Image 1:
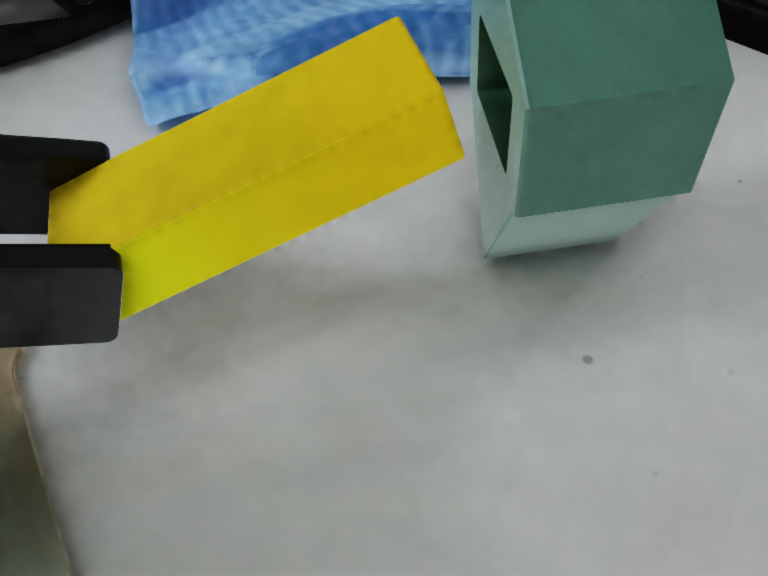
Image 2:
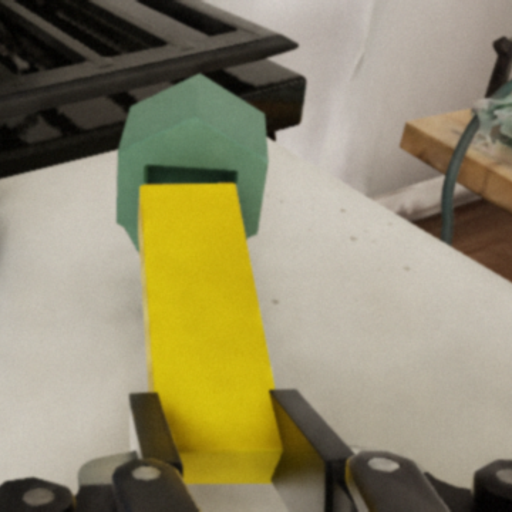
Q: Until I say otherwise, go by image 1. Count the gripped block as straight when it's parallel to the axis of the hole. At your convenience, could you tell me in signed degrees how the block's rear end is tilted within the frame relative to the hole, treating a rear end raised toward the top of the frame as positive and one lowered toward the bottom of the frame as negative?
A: -17°

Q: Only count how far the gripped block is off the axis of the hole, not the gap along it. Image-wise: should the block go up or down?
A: Down

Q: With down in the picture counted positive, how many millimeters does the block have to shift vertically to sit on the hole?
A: 3 mm

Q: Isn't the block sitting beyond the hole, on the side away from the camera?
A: No

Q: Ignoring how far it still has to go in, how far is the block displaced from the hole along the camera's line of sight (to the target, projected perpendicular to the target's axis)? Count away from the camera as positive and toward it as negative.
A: -2 mm
